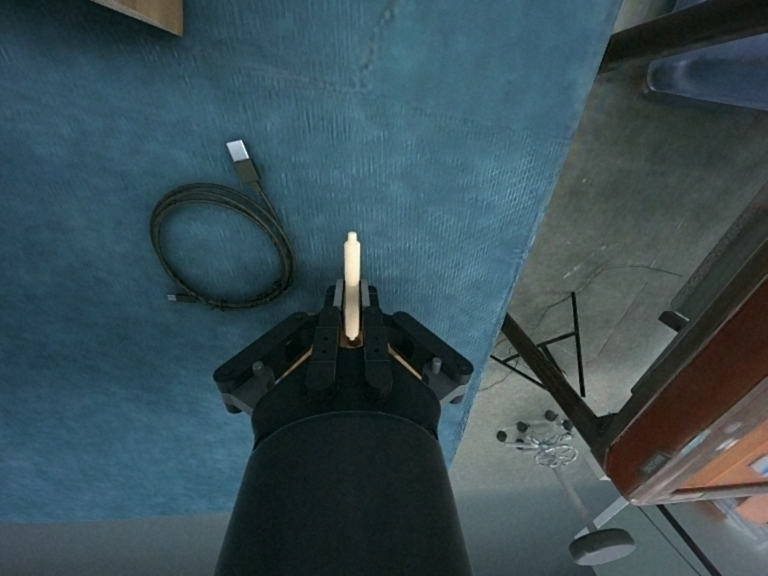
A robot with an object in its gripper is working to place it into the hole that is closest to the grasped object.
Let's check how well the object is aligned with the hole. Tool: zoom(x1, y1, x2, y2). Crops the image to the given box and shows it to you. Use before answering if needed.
zoom(300, 280, 400, 380)
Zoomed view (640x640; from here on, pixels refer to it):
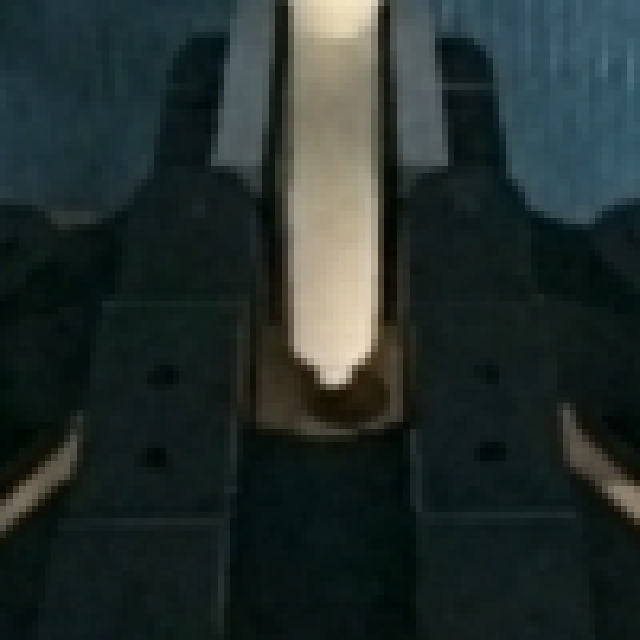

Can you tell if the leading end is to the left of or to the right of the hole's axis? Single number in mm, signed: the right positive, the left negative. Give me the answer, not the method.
-1.8

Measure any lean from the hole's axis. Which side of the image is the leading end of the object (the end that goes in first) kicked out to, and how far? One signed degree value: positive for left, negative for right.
-2°

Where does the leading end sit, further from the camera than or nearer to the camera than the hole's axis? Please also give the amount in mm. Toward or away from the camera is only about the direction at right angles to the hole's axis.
further, 2.4 mm

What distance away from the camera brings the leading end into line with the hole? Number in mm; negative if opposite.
-2.4

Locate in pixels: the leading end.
(333, 377)

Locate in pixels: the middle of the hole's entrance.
(345, 396)

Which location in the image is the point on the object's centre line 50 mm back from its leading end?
(334, 77)

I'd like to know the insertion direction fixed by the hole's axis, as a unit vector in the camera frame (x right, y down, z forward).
[-0.09, 0.86, 0.50]

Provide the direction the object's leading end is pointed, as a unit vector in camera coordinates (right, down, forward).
[-0.07, 0.84, 0.54]

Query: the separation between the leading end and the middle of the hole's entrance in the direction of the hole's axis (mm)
1.4 mm

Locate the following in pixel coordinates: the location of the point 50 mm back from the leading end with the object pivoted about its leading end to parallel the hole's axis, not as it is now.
(347, 69)
